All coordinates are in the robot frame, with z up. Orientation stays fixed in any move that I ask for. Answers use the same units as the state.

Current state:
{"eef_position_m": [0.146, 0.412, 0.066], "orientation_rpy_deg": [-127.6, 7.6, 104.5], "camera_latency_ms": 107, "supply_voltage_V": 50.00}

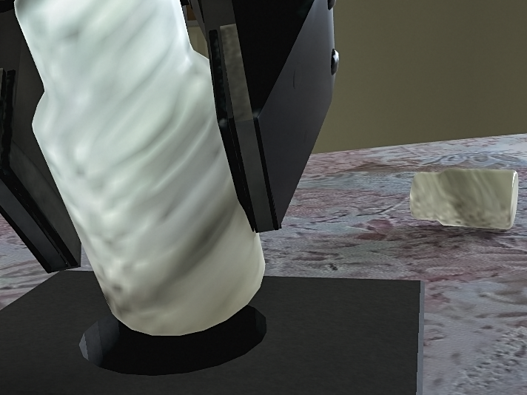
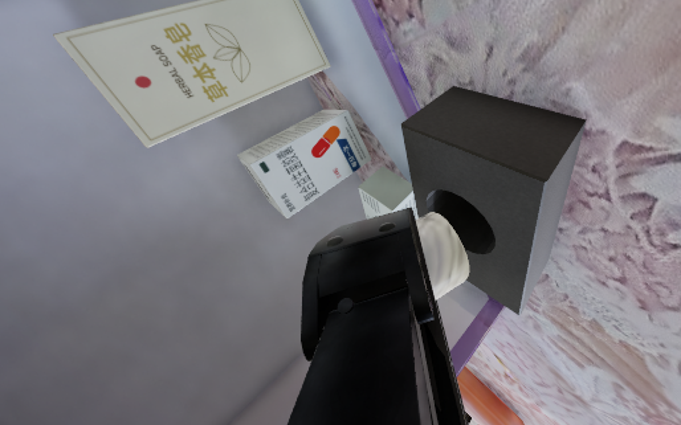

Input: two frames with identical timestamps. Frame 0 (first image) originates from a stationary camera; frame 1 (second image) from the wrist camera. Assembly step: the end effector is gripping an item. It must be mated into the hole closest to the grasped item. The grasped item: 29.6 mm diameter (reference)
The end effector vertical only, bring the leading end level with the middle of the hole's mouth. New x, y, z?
[0.146, 0.412, 0.057]
